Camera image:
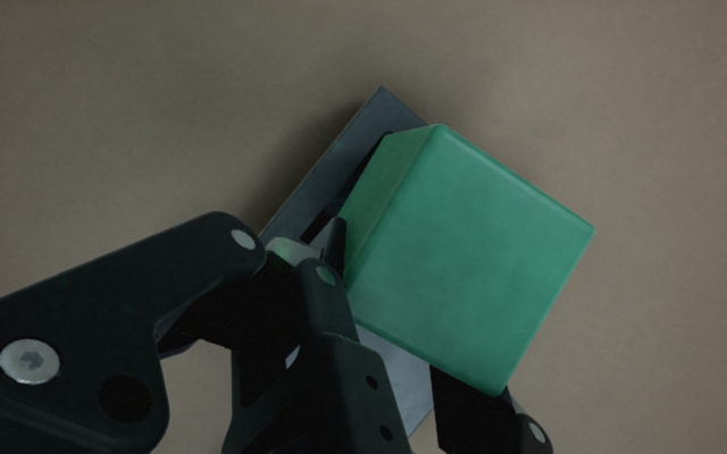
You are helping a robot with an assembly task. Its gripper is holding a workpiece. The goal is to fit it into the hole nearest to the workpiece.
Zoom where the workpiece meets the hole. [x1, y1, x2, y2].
[150, 0, 550, 400]
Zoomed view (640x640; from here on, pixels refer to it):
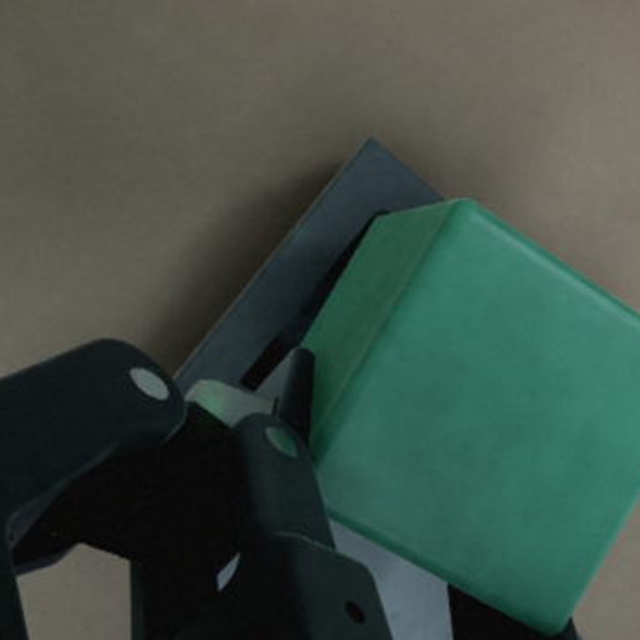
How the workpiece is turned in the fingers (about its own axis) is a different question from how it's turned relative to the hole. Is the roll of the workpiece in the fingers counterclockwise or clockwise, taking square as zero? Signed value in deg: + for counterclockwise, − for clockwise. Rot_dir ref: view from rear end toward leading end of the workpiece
7
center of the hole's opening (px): (396, 371)
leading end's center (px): (414, 382)
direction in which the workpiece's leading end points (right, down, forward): [-0.21, -0.11, 0.97]
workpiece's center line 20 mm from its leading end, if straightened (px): (437, 398)
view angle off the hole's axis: 13 degrees
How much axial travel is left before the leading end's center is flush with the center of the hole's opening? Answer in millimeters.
Can't tell exactly when looking along the axis: probably 5 to 24 mm. A look from the side would settle it.
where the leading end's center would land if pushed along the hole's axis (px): (405, 375)
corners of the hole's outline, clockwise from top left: (381, 205), (555, 353), (411, 530), (231, 391)
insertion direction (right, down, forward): [-0.12, -0.12, 0.99]
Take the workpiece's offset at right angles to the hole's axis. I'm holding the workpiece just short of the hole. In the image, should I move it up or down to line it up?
up
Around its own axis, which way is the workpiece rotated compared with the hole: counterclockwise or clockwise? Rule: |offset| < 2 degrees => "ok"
counterclockwise
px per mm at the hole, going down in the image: 4.6
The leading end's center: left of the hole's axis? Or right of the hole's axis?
right
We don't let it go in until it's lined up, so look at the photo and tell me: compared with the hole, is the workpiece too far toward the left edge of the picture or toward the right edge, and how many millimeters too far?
Toward the right edge, 2 mm
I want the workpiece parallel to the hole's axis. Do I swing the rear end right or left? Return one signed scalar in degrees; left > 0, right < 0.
5
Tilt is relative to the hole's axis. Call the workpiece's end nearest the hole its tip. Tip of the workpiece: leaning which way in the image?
Left
